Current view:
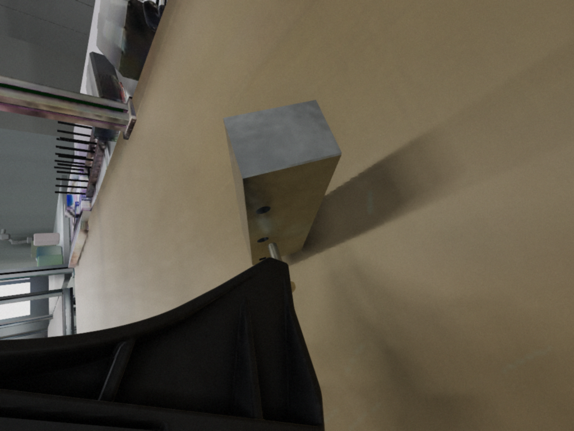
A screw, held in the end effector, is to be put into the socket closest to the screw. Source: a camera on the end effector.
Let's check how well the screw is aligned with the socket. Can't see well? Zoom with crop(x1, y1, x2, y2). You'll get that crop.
crop(210, 190, 310, 290)
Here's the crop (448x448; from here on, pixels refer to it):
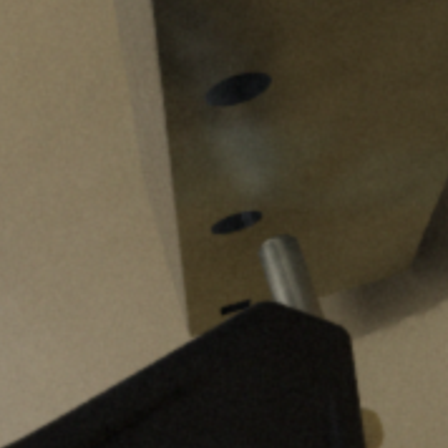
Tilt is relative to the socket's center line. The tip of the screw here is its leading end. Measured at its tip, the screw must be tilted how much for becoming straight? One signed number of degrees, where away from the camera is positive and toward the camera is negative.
-10°
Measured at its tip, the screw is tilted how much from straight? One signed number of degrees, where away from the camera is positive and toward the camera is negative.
+10°
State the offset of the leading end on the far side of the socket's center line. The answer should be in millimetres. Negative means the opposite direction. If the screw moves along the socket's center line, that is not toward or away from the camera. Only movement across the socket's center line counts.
-0.6
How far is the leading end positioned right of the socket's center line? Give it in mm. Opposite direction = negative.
+4.0
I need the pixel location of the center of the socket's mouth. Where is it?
[236, 222]
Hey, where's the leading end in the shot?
[276, 243]
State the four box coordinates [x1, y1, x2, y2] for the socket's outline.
[210, 210, 262, 234]
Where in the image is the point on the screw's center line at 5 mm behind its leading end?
[288, 277]
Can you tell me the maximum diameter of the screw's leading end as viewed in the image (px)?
42
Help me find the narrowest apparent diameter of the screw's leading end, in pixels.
19
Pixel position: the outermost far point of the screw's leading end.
[279, 252]
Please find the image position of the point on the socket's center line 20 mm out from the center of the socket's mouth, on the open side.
[284, 372]
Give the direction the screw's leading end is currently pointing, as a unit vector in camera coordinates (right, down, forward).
[-0.32, -0.79, 0.52]
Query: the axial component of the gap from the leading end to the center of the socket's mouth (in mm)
4.5
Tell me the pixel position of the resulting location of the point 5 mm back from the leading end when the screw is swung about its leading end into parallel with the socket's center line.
[288, 280]
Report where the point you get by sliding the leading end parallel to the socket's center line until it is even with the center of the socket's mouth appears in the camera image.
[266, 211]
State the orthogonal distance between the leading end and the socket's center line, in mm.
4.0
